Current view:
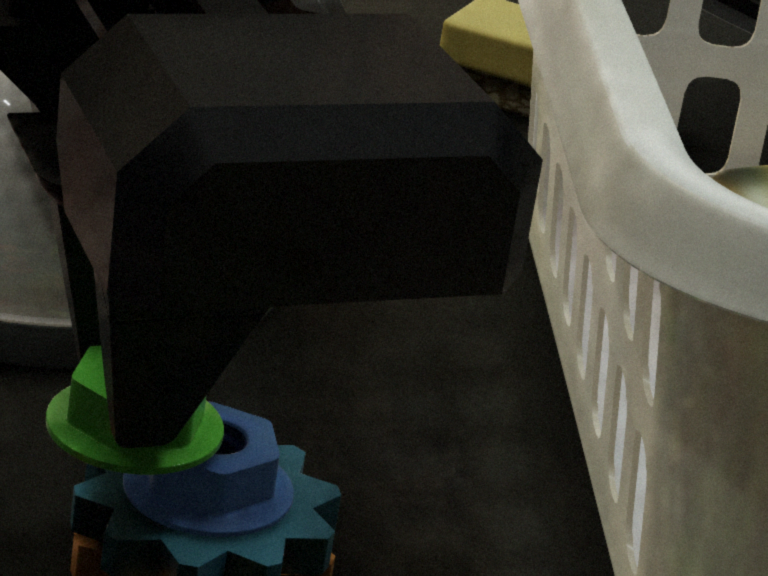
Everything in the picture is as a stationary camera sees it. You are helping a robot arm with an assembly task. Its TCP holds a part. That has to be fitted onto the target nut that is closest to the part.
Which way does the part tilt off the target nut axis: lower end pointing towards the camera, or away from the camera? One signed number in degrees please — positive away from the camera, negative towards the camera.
0
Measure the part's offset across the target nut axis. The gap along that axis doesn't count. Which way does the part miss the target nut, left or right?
left
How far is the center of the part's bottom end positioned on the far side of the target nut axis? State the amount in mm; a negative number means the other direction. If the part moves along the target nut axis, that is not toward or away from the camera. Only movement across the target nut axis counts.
-5.2
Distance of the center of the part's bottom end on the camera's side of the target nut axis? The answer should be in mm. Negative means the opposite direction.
5.2
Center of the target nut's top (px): [215, 436]
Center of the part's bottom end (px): [134, 428]
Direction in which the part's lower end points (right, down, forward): [-0.16, 0.88, 0.44]
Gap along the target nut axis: 2.7 mm
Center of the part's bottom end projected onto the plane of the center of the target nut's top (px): [133, 440]
